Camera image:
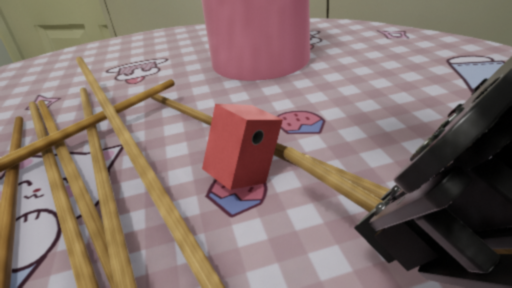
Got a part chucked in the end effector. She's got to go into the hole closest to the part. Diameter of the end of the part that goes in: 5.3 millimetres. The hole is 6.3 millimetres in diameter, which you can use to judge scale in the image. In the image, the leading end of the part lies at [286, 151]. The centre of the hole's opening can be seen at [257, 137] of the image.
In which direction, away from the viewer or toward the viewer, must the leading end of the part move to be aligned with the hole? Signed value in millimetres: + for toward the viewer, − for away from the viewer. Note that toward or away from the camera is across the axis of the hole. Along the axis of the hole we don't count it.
0.1
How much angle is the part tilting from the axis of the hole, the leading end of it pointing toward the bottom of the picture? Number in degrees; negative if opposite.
-2.8
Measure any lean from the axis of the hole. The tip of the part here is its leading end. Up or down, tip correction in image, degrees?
Down 2.8°
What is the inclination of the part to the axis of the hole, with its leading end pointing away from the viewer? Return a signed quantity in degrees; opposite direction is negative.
-3.8
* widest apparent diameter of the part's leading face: 13 px
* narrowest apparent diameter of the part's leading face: 7 px
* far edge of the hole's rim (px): [261, 139]
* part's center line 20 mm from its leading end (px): [325, 175]
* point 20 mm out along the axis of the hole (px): [290, 155]
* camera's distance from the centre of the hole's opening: 15.3 cm
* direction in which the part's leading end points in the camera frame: [-0.67, -0.44, 0.60]
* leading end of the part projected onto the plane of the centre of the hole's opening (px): [258, 136]
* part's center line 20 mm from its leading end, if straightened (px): [325, 172]
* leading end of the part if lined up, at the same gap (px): [285, 152]
